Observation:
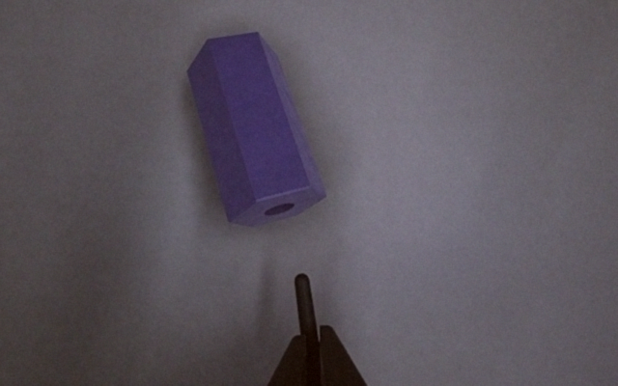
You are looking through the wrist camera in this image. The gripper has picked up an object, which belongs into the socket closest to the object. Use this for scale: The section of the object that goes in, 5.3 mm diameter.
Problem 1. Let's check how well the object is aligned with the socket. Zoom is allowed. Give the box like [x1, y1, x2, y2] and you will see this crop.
[190, 146, 430, 386]
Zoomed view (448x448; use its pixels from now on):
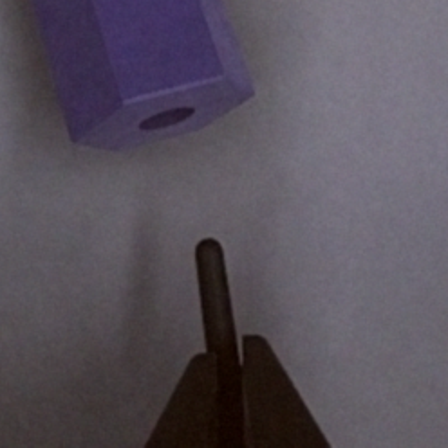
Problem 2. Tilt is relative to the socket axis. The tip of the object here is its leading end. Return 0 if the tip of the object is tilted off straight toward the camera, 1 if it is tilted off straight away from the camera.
0
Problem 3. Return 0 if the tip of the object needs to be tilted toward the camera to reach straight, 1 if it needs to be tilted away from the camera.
1
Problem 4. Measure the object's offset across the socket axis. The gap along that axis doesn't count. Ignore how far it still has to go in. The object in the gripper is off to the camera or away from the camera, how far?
Away from the camera, 7.6 mm.
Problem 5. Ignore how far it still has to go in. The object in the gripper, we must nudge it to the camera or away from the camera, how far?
To the camera, 7.6 mm.
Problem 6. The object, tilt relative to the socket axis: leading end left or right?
Right
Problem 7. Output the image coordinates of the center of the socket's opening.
(166, 118)
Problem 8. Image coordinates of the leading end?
(207, 239)
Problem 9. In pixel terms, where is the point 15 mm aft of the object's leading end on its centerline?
(220, 339)
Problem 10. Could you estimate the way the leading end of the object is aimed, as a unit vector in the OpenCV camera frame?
[-0.13, -0.99, -0.09]
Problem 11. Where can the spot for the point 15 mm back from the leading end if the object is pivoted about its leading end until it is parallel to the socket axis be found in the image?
(240, 344)
